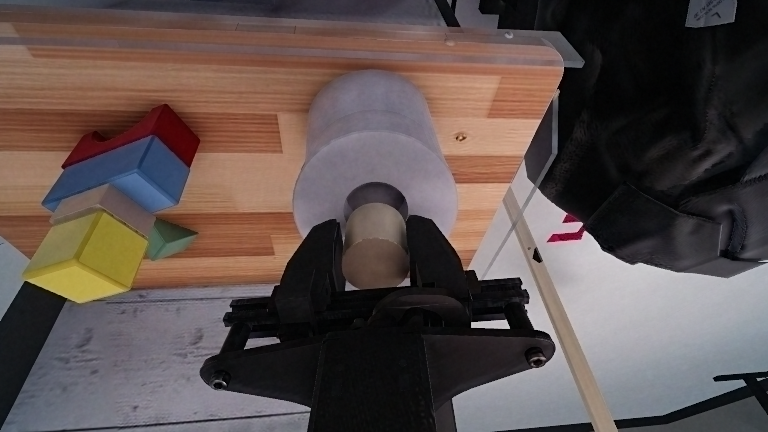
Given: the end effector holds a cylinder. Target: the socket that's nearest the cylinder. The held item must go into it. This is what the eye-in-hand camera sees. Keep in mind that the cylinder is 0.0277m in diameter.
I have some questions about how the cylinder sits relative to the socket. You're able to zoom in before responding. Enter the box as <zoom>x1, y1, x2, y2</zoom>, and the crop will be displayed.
<zoom>290, 140, 460, 310</zoom>
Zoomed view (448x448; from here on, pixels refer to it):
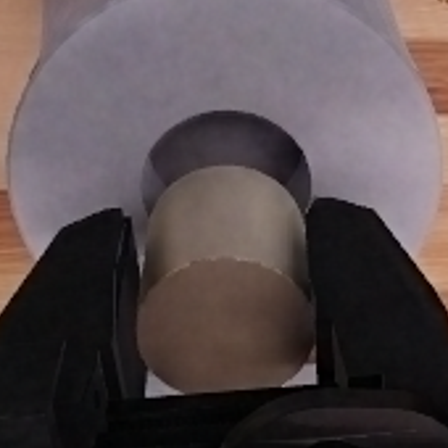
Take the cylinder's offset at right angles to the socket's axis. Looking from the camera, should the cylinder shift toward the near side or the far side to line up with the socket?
Near side
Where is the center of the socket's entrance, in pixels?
(226, 188)
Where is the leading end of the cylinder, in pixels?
(226, 232)
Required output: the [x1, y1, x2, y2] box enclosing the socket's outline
[140, 110, 311, 259]
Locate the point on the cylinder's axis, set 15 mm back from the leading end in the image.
(226, 280)
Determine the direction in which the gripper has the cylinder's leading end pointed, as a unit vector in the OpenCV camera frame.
[-0.02, -0.49, 0.87]
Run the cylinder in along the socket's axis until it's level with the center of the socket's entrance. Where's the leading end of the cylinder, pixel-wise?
(226, 227)
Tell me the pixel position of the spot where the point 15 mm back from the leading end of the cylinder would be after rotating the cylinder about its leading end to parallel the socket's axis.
(227, 281)
